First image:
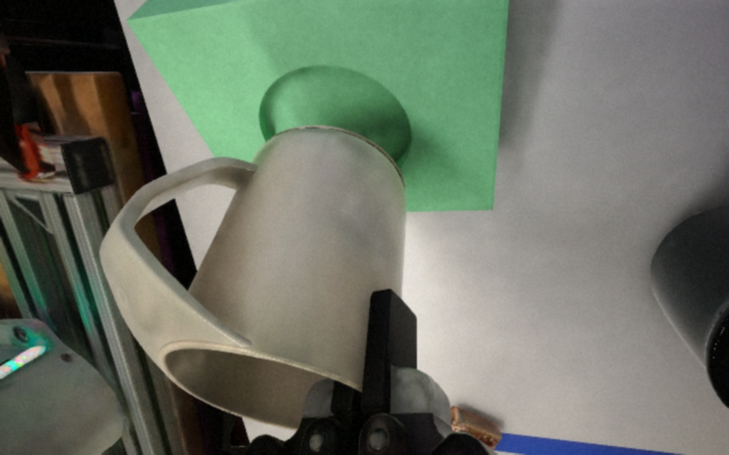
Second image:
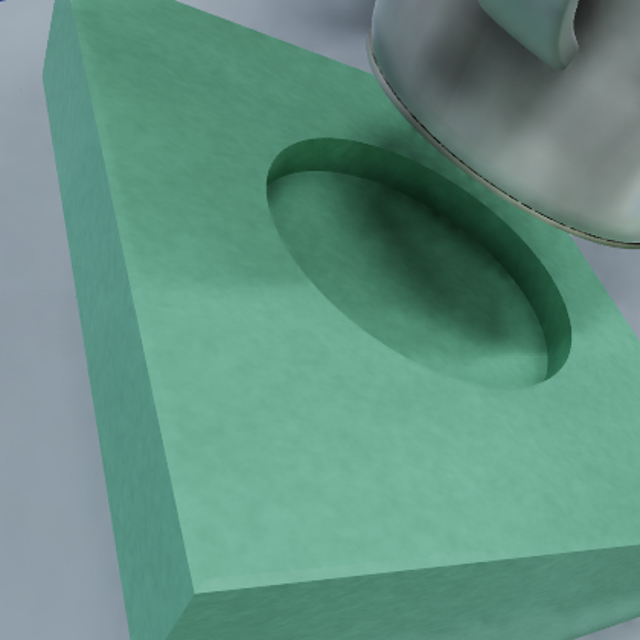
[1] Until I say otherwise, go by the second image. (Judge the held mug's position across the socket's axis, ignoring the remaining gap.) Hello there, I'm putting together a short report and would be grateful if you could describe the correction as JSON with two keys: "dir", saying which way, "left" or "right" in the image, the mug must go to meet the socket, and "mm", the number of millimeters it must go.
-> {"dir": "left", "mm": 2}
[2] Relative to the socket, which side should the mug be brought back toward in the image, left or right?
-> Left
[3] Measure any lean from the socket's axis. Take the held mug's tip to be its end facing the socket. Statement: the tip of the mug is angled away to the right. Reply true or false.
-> true
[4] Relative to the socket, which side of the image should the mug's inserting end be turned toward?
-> Left
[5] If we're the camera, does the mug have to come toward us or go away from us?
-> toward us
